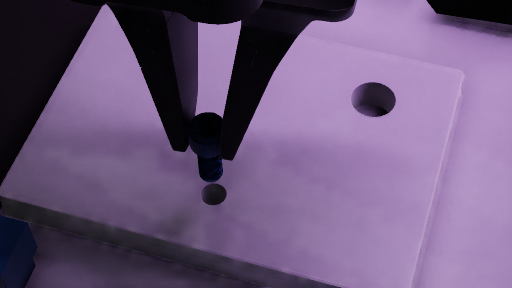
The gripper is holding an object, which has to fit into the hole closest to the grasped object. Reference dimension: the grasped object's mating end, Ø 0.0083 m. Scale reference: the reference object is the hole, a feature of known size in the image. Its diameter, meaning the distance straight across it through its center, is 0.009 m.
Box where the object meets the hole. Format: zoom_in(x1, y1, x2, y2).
zoom_in(160, 90, 310, 240)
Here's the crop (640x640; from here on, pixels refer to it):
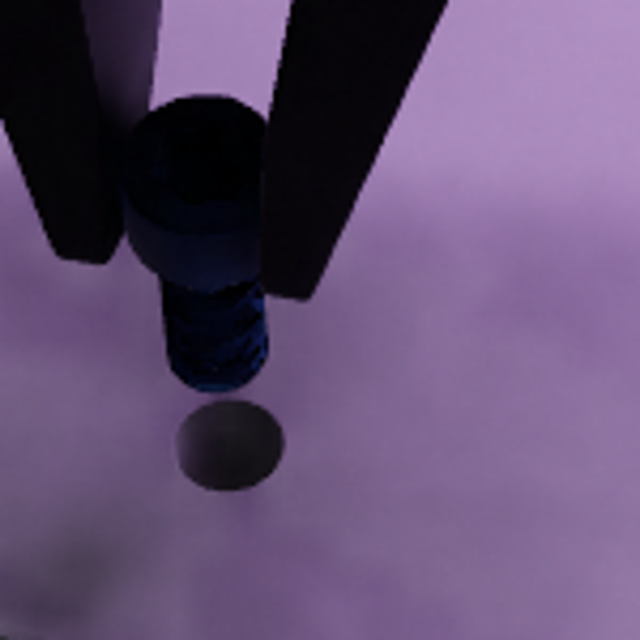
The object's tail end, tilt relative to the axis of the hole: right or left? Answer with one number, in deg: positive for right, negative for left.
1
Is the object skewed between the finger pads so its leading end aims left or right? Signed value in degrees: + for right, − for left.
-1
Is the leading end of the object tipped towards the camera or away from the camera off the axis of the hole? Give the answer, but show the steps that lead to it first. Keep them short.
If it were straight, the object would be seen about 35° from end-on
It's seen about 30° from end-on
Its tail end leans 35 - 30 = 5° towards the camera, so its leading end points away from the camera
So: Away
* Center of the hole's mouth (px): (228, 444)
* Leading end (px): (218, 352)
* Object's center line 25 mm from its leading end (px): (206, 189)
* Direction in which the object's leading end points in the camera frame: [0.00, 0.52, 0.86]
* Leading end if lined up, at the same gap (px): (219, 353)
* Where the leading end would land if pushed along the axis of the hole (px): (227, 444)
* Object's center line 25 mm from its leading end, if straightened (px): (198, 164)
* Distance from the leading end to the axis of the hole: 0.1 mm
